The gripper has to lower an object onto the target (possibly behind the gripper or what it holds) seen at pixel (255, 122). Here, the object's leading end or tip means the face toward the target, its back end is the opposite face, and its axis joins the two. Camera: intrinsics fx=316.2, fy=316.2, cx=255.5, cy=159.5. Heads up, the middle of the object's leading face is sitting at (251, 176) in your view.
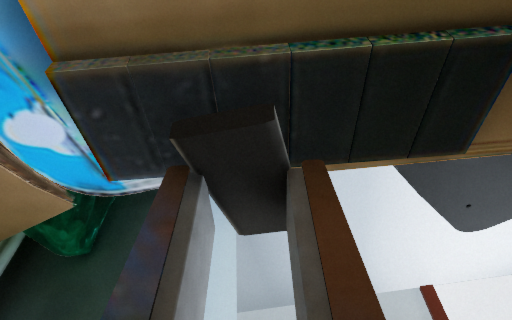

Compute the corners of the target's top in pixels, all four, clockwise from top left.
(207, 57), (291, 50), (289, 168), (228, 173)

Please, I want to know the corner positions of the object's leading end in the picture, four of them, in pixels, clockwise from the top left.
(172, 121), (273, 101), (303, 212), (238, 220)

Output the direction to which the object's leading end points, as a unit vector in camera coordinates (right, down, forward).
[-0.02, -0.80, 0.59]

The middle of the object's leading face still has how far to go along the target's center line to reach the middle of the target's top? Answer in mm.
23 mm

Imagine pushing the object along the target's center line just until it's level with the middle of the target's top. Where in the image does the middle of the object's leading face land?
(247, 114)

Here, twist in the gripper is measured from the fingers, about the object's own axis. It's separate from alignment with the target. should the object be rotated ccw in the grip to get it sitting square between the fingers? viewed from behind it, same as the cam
no

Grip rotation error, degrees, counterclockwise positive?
+11°

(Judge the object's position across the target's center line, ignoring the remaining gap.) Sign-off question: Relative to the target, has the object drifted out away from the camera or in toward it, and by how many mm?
In toward the camera, 3 mm

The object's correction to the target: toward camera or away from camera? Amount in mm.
Away from camera, 3 mm.

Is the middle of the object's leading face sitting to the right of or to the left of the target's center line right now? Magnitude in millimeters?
Left, 2 mm

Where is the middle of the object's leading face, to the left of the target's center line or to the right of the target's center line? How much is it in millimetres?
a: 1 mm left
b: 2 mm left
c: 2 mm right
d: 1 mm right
b

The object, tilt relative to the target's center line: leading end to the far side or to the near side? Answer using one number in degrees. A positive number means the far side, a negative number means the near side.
-8

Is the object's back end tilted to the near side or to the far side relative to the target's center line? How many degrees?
Far side, 8°

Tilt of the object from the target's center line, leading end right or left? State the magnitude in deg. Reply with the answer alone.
Right, 3°

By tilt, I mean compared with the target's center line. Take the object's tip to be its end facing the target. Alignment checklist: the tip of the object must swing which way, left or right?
left

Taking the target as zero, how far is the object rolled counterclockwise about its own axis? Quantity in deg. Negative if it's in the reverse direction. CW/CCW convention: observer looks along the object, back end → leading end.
11

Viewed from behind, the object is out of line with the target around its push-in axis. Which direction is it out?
Counterclockwise

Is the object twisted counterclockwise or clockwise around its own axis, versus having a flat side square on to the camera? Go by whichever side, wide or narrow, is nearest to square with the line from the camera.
Counterclockwise
